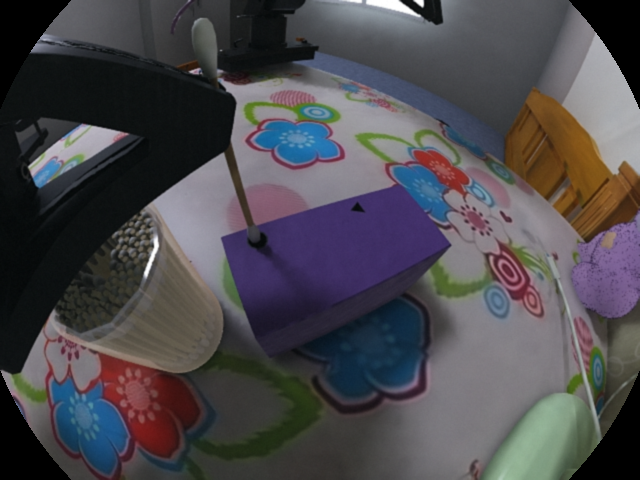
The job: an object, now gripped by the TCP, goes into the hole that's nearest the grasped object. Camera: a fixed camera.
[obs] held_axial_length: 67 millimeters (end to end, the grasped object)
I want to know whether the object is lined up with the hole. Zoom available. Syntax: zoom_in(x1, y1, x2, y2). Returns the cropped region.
zoom_in(200, 150, 310, 260)
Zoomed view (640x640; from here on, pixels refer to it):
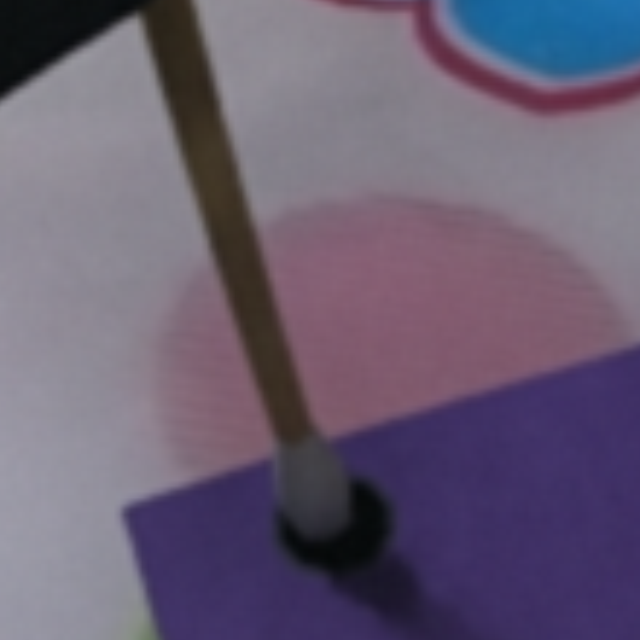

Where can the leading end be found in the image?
(326, 528)

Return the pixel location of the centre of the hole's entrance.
(334, 523)

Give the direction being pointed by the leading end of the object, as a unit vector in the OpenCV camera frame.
[-0.03, 0.54, 0.84]

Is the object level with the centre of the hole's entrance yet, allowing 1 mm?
yes

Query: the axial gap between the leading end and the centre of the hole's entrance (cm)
0.05 cm

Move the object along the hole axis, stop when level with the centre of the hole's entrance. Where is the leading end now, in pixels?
(327, 532)

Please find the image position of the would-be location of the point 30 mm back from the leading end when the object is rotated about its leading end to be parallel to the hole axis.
(267, 126)

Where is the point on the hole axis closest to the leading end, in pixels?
(333, 518)

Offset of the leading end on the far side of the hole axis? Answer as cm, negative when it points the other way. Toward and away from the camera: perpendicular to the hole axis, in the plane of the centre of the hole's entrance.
-0.06

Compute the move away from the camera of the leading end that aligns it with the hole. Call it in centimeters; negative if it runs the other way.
0.06

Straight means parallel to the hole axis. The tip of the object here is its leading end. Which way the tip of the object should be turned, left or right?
It should be turned to the left.

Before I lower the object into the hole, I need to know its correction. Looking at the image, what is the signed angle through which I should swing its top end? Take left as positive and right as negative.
-5°

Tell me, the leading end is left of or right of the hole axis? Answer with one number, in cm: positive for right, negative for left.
-0.05
